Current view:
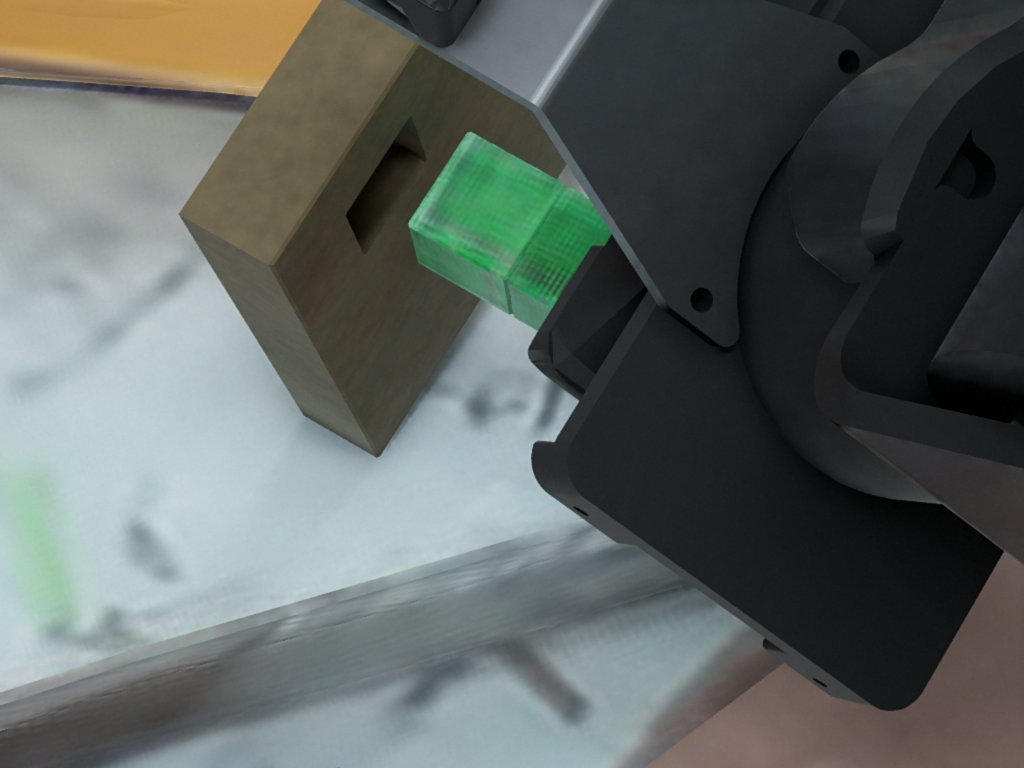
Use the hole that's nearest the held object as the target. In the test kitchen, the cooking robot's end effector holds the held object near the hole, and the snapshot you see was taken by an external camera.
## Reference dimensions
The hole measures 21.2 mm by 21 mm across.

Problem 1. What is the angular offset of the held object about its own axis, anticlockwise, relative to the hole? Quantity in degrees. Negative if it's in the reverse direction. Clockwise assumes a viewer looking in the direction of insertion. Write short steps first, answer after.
Across its leading end, its midline runs from [411, 243] to [472, 150]
Matched to the hole, that would run from [411, 244] to [472, 150]
So it's rolled about 1° clockwise
So: -1
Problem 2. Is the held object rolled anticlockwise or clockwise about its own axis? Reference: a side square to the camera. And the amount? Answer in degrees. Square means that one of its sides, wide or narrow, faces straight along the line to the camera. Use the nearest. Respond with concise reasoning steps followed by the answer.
Across its leading end, its midline runs from [411, 243] to [472, 150]
Square to the camera, that would run from [413, 247] to [470, 146]
So it's rolled about 15° clockwise
So: 15 degrees clockwise
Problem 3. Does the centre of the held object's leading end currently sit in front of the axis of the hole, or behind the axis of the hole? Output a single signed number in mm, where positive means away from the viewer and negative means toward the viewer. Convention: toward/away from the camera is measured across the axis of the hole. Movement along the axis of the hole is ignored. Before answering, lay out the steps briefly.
Leading end at [441, 197], hole at [387, 186]
Gap along the axis ≈ 9.4 mm
Pushed straight in, it lands at [396, 172]
Its miss has a component of 1.6 px away from the viewer
Scale that way ≈ 1.78 px/mm
Offset = 1.6 / 1.78 = 0.9 mm
So: 0.9
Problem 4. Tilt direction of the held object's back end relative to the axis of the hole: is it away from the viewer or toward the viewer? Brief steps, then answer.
If it were straight, the held object would be seen about 73° from end-on
It's seen about 76° from end-on
Its back end leans 76 - 73 = 3° away from the viewer, so its leading end points toward the viewer
So: away
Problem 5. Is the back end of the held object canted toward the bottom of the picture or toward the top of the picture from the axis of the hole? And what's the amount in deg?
1 degree down
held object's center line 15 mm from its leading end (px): [514, 238]
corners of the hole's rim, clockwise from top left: [410, 114], [427, 159], [364, 256], [345, 214]
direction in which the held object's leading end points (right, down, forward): [-0.85, -0.49, 0.19]
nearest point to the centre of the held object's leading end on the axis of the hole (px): [432, 211]
